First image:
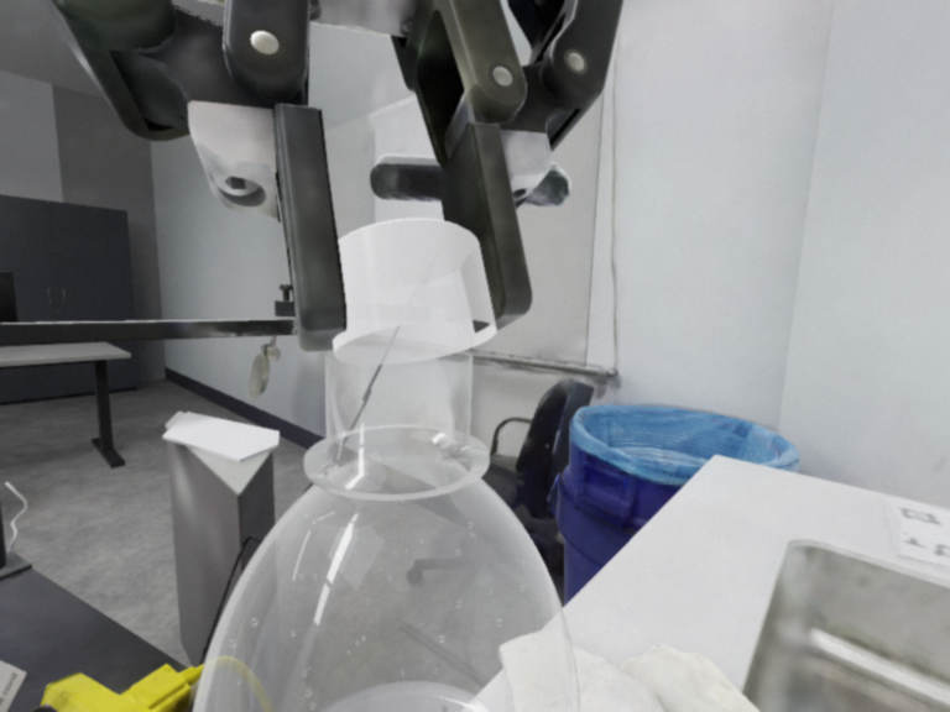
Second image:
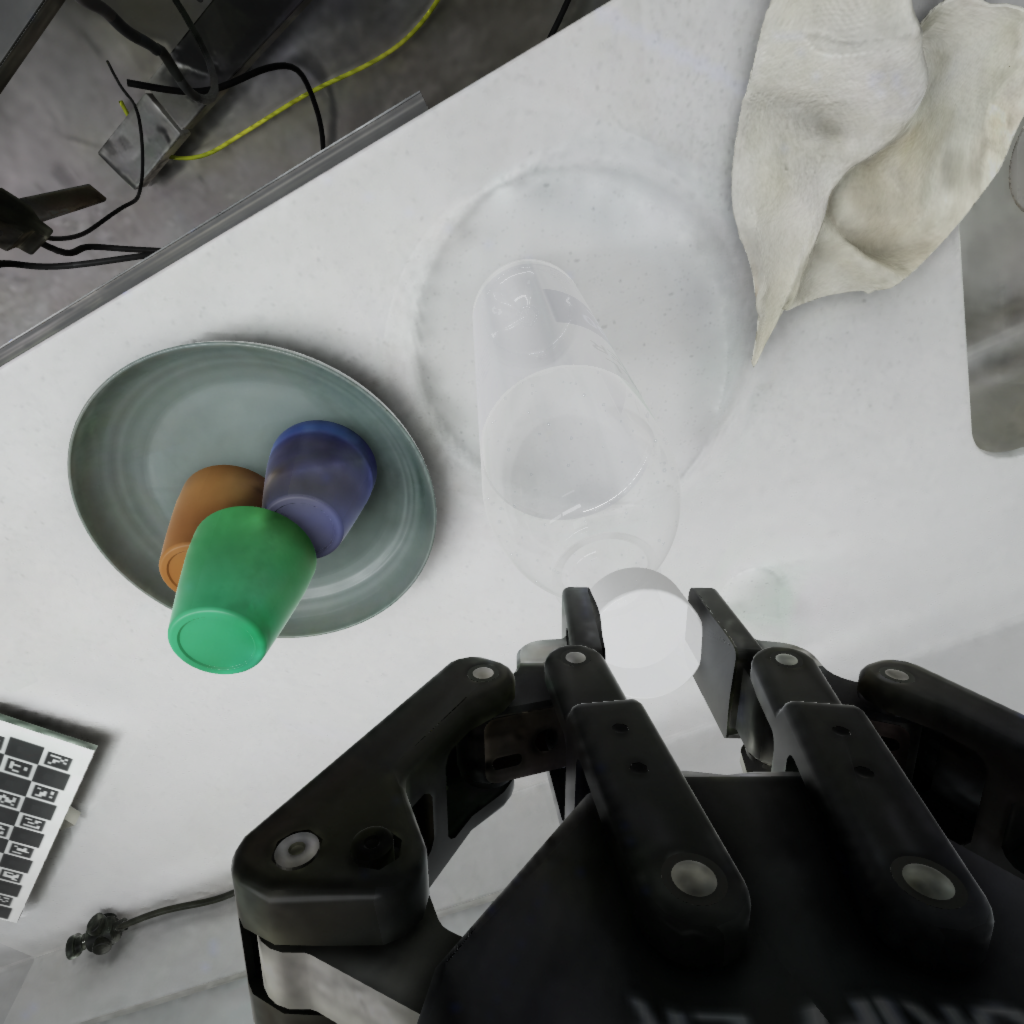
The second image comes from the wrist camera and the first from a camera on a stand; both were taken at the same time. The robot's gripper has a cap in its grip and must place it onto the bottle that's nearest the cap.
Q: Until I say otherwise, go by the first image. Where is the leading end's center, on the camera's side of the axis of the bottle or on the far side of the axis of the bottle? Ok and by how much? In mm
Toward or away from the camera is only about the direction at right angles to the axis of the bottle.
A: 2.5 mm to the far side
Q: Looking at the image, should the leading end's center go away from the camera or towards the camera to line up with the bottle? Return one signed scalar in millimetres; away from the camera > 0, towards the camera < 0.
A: -2.5
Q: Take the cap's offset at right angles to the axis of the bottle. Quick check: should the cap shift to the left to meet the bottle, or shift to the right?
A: It should shift to the left.
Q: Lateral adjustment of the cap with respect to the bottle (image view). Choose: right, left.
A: Left
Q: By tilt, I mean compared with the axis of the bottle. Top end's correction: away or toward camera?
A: toward
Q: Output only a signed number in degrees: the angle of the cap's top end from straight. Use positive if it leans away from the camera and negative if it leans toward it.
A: 20
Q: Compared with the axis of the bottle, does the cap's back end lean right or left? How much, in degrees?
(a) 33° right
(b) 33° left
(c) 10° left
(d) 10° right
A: c
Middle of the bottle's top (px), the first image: (400, 448)
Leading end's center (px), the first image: (417, 345)
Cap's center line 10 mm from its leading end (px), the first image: (409, 294)
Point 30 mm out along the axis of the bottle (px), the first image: (401, 282)
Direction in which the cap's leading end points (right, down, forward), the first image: [0.18, 0.97, -0.18]
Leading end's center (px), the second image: (633, 618)
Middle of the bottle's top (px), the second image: (606, 579)
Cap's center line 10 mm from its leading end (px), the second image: (640, 633)
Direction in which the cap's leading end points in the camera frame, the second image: [0.01, -0.21, 0.98]
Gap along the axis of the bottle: 18.8 mm
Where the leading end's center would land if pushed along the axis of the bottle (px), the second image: (619, 575)
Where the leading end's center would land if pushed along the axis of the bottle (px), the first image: (416, 443)
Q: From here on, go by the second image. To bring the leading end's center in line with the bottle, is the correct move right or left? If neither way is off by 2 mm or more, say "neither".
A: Left
